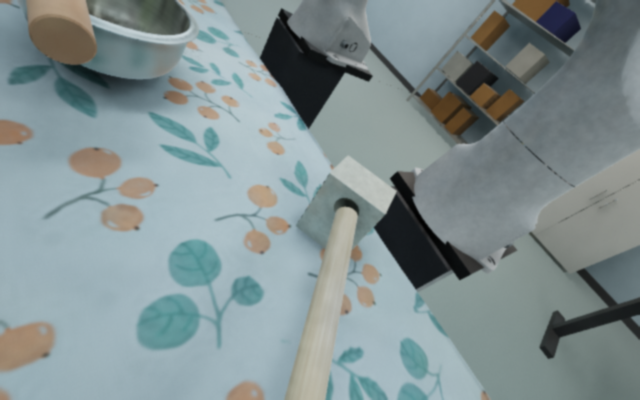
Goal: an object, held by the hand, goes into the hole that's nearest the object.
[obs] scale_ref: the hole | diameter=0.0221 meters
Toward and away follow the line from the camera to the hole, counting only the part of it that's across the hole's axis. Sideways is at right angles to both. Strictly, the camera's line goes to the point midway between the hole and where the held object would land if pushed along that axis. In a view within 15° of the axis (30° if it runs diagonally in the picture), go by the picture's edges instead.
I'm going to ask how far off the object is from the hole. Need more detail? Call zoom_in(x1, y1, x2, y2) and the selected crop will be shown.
zoom_in(280, 180, 390, 290)
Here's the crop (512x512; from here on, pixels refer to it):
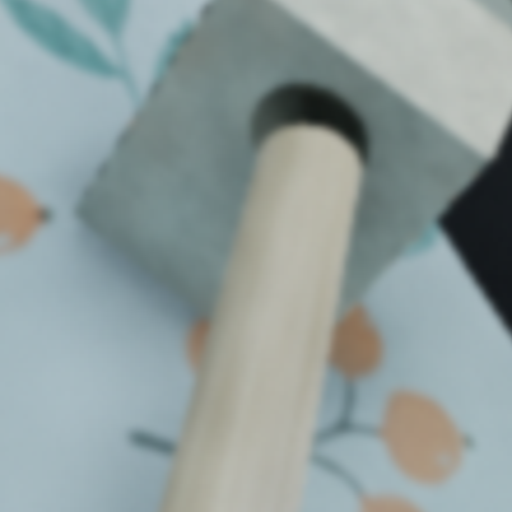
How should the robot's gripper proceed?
Tilt the object's tail end 14 degrees left, pivoting on its leading end. Move the object 2.4 mm left and 6.3 mm away from the camera. Then slide it straight in.
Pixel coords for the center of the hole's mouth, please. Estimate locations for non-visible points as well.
[308, 139]
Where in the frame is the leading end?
[309, 162]
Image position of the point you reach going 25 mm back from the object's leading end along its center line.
[285, 269]
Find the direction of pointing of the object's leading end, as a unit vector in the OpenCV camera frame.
[0.22, -0.59, 0.78]
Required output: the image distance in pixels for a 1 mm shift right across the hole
5.7
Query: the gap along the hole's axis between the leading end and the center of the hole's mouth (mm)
13.8
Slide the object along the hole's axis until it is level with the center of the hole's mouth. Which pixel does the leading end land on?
[337, 123]
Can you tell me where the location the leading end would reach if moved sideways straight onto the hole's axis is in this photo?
[280, 179]
